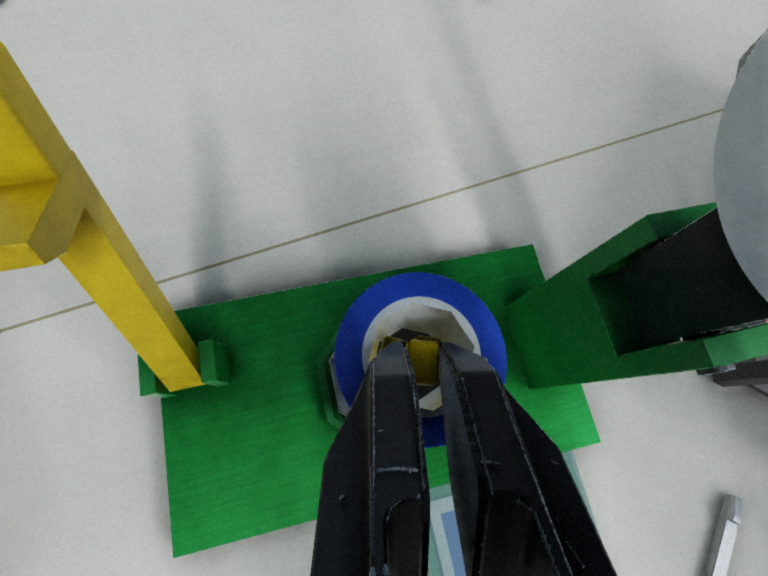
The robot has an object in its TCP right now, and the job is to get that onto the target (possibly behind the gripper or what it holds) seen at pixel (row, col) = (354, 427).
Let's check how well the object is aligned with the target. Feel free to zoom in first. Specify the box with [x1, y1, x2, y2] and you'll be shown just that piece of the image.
[350, 300, 480, 430]
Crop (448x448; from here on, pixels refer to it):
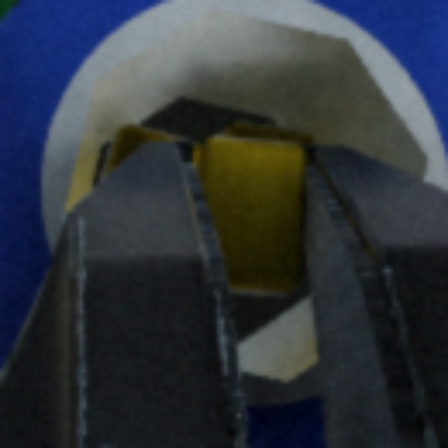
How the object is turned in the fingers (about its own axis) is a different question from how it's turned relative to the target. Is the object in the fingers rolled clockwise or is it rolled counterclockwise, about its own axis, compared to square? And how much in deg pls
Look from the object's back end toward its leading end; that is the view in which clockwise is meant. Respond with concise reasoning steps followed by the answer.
Across its leading end, its midline runs from (192, 217) to (295, 225)
Square in the fingers, that would run from (192, 223) to (295, 219)
So it's rolled about 6° clockwise
Answer: Clockwise, 6°
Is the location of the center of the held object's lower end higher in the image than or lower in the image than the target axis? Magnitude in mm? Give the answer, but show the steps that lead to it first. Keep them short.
Leading end at (243, 221), target at (267, 187)
Gap along the axis ≈ 8.7 mm
Pushed straight on, it lands at (225, 232)
Its miss has a component of 45.9 px down in the image
Scale that way ≈ 11.99 px/mm
Offset = 45.9 / 11.99 = 3.8 mm
Answer: Lower, 3.8 mm
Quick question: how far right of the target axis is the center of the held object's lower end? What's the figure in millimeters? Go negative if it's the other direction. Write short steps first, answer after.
Leading end at (243, 221), target at (267, 187)
Gap along the axis ≈ 8.7 mm
Pushed straight on, it lands at (225, 232)
Its miss has a component of 43.8 px left
Scale that way ≈ 11.74 px/mm
Offset = 43.8 / 11.74 = 3.7 mm
Answer: -3.7
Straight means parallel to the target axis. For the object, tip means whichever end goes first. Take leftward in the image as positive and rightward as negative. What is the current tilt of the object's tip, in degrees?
-6°
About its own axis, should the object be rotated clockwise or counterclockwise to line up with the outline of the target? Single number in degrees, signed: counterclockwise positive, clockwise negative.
-3
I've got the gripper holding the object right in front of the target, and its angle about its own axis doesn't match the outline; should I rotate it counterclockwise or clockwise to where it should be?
Rotate it 3° clockwise.
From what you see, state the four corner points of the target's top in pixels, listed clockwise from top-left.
(227, 116), (320, 130), (308, 260), (213, 246)
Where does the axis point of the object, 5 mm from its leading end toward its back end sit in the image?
(248, 216)
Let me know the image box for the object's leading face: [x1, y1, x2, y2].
[187, 146, 298, 298]
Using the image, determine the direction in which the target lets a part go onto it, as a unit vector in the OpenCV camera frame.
[-0.09, 0.29, 0.95]
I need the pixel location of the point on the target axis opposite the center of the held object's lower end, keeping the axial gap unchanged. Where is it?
(289, 172)
